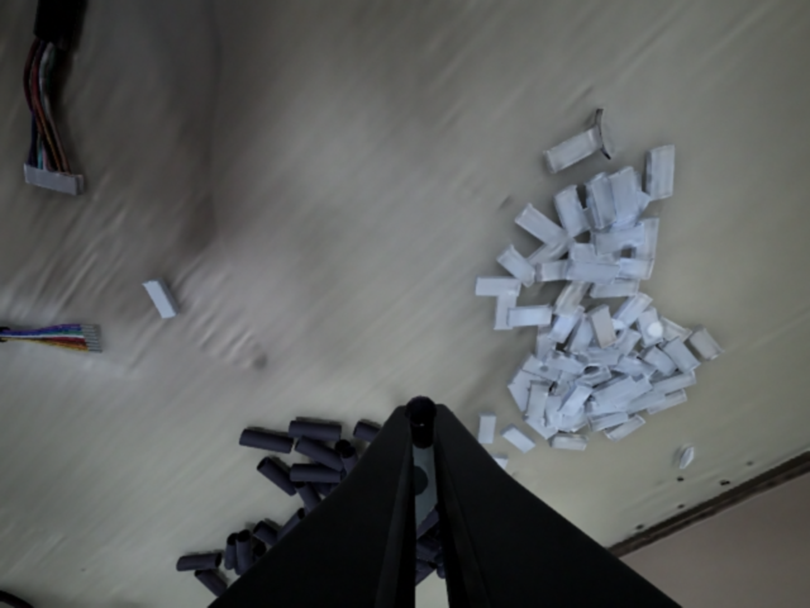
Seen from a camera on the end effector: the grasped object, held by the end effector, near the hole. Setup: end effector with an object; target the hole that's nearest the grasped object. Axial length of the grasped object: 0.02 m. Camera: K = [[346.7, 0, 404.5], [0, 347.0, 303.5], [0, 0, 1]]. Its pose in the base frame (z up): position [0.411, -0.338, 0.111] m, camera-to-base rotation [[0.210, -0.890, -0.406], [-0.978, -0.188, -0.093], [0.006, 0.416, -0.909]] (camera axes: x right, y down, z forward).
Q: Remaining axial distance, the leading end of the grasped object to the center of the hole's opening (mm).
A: Hard to tell from nearly end-on: probably 2 to 13 mm. A look from the side would help.
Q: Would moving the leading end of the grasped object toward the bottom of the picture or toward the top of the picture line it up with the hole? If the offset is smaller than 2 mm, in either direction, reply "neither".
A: down
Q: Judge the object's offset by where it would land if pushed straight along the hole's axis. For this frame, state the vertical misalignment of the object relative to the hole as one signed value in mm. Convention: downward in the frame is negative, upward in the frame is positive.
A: +8.5 mm
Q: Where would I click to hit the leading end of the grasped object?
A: [422, 435]
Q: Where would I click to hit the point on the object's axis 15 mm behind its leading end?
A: [421, 418]
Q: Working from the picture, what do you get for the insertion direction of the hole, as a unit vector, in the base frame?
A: [-0.81, -0.22, -0.55]
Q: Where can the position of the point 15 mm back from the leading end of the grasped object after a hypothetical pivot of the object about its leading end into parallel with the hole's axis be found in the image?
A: [422, 420]
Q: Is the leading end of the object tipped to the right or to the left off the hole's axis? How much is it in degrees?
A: 1° right
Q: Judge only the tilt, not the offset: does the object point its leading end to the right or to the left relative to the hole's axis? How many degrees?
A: 1° right
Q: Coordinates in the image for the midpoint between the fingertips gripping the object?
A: [422, 428]
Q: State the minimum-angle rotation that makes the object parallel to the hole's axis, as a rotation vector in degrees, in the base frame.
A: [1, -1, -1]
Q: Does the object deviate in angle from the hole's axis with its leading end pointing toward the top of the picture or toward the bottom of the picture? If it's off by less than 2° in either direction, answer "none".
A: none
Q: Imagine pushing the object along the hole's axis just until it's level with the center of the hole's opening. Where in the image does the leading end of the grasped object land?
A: [422, 442]
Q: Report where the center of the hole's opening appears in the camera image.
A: [412, 477]
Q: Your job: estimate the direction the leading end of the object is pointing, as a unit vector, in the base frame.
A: [-0.81, -0.24, -0.53]
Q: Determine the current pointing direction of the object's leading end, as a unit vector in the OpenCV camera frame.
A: [0.06, 0.55, 0.83]
